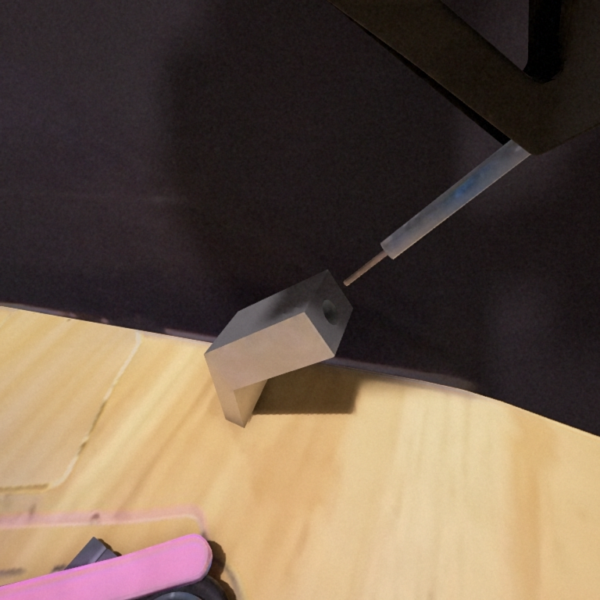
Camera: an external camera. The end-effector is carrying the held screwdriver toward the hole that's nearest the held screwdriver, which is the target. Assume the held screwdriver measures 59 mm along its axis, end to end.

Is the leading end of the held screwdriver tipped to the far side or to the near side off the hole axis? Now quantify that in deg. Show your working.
If it were straight, the held screwdriver would be seen about 65° from end-on
It's seen about 73° from end-on
Its rear end leans 73 - 65 = 8° to the far side, so its leading end points to the near side
Answer: Near side, 8°
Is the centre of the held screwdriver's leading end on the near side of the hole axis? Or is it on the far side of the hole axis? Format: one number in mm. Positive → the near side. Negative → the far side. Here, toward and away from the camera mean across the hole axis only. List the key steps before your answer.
Leading end at (345, 283), hole at (330, 312)
Gap along the axis ≈ 9.7 mm
Pushed straight in, it lands at (317, 295)
Its miss has a component of 6.2 px to the near side
Scale that way ≈ 1.64 px/mm
Offset = 6.2 / 1.64 = 3.8 mm
Answer: 3.8
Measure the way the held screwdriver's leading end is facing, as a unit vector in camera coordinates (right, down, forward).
[-0.72, 0.57, 0.40]
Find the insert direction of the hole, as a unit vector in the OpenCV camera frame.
[-0.78, 0.35, 0.52]
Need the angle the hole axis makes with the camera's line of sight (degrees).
62°
